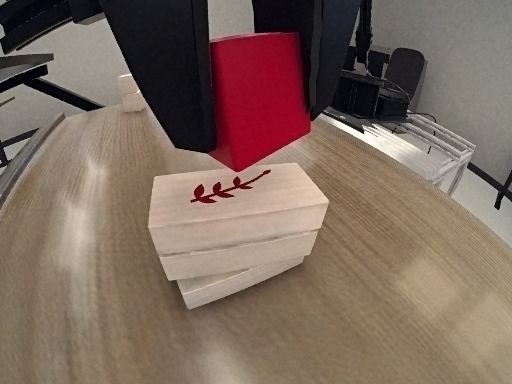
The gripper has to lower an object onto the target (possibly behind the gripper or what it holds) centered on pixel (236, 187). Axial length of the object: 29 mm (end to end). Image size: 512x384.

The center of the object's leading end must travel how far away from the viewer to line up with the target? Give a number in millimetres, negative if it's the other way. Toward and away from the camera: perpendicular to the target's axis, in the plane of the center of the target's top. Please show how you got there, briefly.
Leading end at (245, 134), target at (236, 187)
Gap along the axis ≈ 20.3 mm
Pushed straight on, it lands at (243, 188)
Its miss has a component of 1.5 px toward the viewer
Scale that way ≈ 1.63 px/mm
Offset = 1.5 / 1.63 = 0.9 mm
=> 0.9
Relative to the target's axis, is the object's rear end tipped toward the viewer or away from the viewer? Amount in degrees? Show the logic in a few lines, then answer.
If it were straight, the object would be seen about 69° from end-on
It's seen about 64° from end-on
Its rear end leans 69 - 64 = 5° toward the viewer, so its leading end points away from the viewer
=> Toward, 5 degrees
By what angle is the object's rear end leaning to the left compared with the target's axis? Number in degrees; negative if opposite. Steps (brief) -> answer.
Leading end at (245, 134)
20 mm back along its center line: (236, 70)
If it were straight, that would be at (249, 68)
The difference has a component of 12.4 px to the left
At about 3.7 px/mm, that's 12.4 / 3.7 = 3.4 mm
Its rear end leans asin(3.4 / 20) = 10° that way, so its leading end points to the right
=> 10
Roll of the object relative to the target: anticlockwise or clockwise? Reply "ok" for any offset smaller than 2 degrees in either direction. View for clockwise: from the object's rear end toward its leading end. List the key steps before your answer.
Across its leading end, its midline runs from (206, 153) to (278, 119)
Matched to the target, that would run from (199, 145) to (288, 125)
So it's rolled about 25° anticlockwise
=> Anticlockwise
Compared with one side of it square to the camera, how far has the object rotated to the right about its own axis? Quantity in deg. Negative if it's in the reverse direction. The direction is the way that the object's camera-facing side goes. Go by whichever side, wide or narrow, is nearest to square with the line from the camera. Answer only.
36
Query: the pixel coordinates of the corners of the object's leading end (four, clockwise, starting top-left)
(184, 139), (250, 110), (312, 131), (237, 174)
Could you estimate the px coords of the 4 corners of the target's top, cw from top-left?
(153, 175), (296, 161), (330, 200), (146, 226)
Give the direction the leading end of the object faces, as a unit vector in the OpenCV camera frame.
[0.10, 0.75, 0.65]
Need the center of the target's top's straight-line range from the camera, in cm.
8.0 cm
